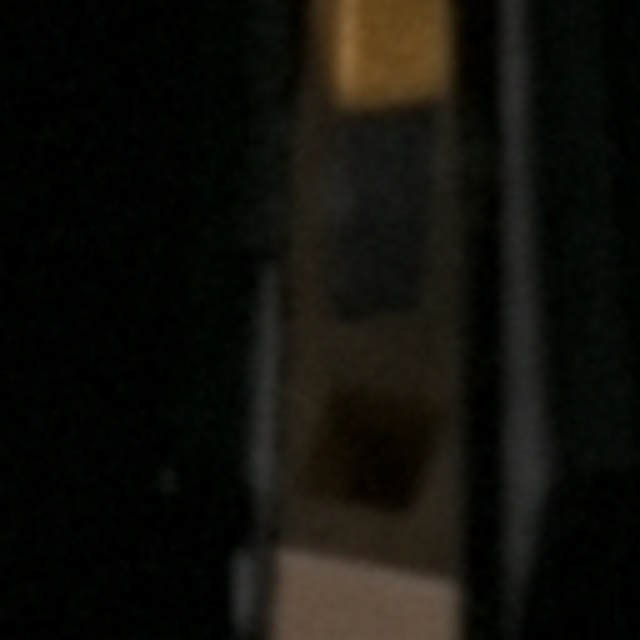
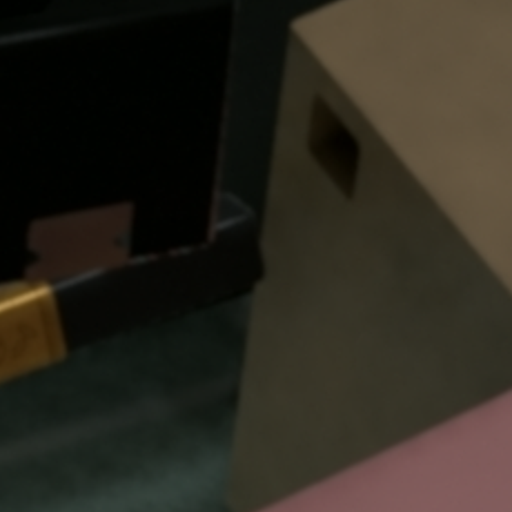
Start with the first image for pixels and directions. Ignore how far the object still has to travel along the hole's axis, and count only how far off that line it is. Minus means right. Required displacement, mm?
1 mm
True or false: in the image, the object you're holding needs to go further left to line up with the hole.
True
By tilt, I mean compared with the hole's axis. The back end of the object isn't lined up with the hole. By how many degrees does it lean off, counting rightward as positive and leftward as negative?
+7°
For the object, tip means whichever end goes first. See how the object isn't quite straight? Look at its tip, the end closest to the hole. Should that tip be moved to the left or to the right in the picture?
Right
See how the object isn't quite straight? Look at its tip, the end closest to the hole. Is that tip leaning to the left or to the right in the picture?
Left
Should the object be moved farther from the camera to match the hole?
No
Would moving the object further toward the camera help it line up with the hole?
Yes
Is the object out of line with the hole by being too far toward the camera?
No
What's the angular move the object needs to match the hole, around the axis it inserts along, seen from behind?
29 degrees clockwise
